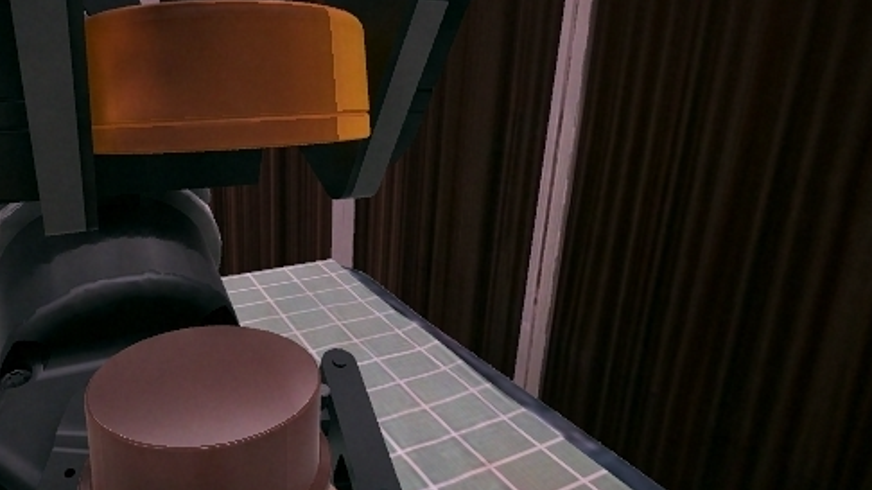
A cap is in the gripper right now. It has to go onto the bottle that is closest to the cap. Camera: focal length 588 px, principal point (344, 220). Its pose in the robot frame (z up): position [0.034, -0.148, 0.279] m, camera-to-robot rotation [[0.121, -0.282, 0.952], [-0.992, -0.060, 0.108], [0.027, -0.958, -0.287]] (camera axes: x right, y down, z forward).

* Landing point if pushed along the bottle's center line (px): (239, 354)
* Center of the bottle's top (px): (207, 374)
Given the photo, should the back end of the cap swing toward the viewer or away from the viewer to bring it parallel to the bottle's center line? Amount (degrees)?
Toward, 7°
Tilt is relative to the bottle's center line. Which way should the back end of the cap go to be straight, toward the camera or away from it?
Toward the camera, by 7°.
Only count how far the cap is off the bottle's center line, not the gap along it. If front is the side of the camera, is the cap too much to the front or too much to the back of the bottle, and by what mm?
Too much to the back, 5 mm.
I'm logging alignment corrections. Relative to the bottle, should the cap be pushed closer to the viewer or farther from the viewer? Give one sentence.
It should be pushed closer to the viewer.
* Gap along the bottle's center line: 3.4 cm
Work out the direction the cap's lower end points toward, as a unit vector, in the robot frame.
[-0.10, -0.09, -0.99]
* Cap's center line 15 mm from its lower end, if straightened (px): (230, 34)
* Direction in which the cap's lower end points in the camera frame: [0.05, 0.98, 0.18]
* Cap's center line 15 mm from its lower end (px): (224, 35)
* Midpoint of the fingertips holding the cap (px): (214, 153)
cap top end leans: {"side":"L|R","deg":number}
{"side":"L","deg":3}
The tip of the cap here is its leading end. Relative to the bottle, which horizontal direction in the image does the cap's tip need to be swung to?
Left
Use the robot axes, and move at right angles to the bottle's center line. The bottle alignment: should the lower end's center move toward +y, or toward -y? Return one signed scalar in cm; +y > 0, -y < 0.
0.3
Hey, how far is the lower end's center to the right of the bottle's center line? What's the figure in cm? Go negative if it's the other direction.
0.5
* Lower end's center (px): (233, 143)
